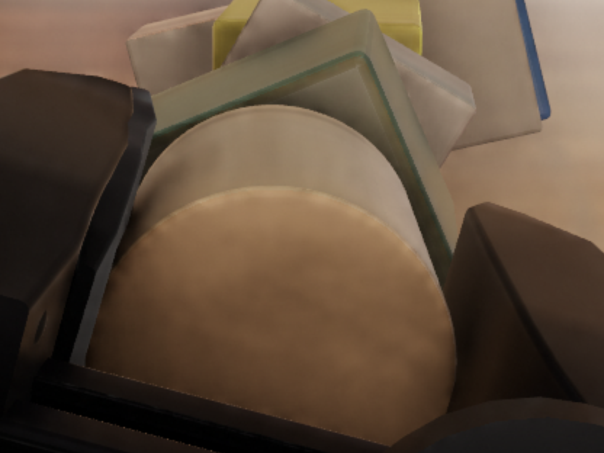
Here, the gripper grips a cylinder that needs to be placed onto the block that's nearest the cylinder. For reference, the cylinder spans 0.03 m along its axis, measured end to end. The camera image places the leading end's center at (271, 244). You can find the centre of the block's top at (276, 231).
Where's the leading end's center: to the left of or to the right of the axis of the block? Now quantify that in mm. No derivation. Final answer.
0 mm
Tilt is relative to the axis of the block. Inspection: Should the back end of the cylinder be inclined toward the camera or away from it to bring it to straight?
The back end should be inclined 2.2° away from the camera.
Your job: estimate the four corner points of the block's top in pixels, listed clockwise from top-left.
(82, 163), (364, 48), (470, 299), (193, 402)
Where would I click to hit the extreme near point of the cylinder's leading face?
(311, 108)
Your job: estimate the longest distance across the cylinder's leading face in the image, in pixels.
288
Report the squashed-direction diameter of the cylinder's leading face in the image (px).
274
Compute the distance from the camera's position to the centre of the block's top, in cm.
13.3 cm
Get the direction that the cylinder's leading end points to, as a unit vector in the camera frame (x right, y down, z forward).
[-0.01, -0.19, 0.98]
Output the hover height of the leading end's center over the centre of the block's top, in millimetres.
3
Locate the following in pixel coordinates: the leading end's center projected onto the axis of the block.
(273, 240)
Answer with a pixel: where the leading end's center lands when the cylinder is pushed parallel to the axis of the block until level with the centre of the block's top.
(274, 235)
